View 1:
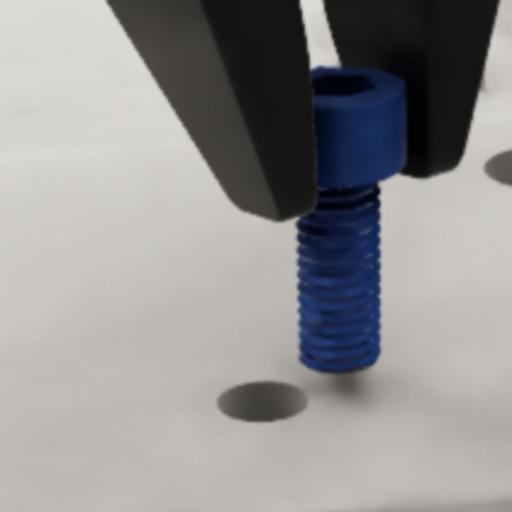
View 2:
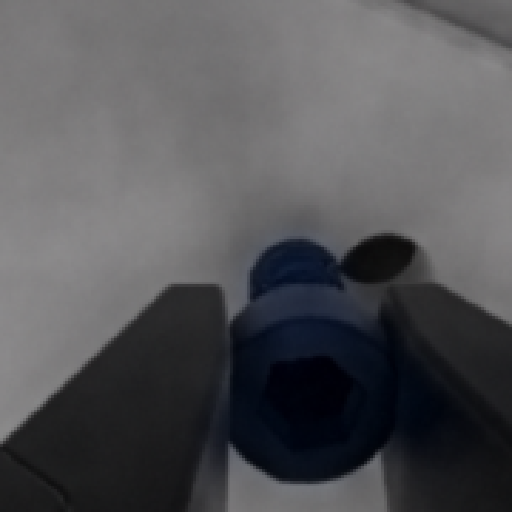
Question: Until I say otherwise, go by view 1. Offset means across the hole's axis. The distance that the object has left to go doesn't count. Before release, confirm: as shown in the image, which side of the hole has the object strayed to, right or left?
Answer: Right
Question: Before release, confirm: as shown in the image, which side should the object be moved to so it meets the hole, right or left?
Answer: Left
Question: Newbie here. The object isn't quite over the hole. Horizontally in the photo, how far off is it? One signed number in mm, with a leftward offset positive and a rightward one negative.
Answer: -8 mm
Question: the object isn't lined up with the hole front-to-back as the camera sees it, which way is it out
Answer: back, away from the camera
